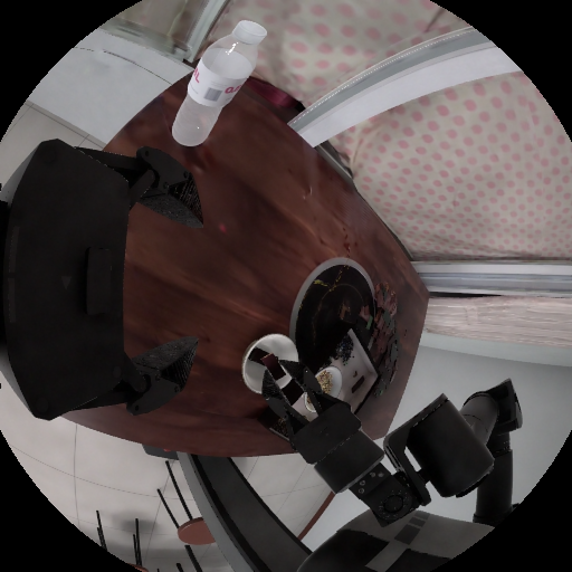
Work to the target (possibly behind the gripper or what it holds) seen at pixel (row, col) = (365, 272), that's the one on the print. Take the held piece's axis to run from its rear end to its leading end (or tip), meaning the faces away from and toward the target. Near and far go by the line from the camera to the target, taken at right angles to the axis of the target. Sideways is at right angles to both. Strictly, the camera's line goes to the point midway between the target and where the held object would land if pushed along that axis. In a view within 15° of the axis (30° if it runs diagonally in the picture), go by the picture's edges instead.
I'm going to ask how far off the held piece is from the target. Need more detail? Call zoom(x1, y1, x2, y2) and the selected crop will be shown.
zoom(220, 320, 340, 440)
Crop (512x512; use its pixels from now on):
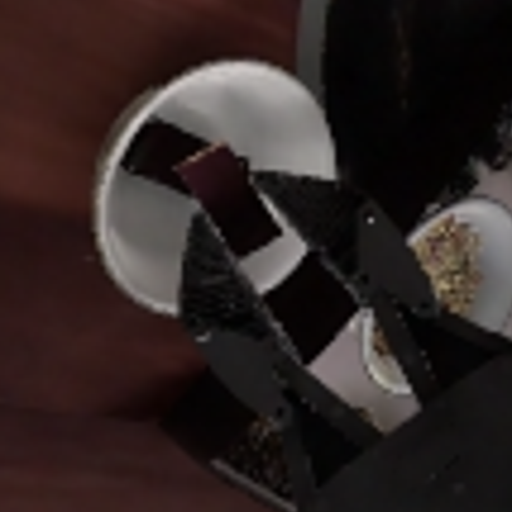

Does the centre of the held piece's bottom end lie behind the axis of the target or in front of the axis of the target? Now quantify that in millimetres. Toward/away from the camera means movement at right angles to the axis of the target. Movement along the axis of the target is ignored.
Hard to tell from this view: somewhere between 9.0 mm in front and 2.0 mm behind. I'd look again from closer, or from another side.

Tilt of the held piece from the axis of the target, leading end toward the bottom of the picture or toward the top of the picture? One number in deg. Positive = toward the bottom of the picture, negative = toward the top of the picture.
-12

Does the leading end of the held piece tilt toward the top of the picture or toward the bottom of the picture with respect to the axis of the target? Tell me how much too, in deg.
up, 12°

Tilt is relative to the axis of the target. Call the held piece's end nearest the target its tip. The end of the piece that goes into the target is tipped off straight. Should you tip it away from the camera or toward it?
toward

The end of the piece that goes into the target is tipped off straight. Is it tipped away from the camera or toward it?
away

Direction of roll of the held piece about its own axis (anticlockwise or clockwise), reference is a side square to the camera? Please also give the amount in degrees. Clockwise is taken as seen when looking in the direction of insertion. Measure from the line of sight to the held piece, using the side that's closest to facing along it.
clockwise, 3°

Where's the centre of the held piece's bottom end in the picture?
(230, 201)

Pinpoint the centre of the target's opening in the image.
(223, 194)

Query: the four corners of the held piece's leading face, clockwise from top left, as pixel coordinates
(175, 167), (224, 136), (283, 231), (236, 260)

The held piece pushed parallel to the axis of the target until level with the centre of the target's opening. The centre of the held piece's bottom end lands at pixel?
(220, 194)
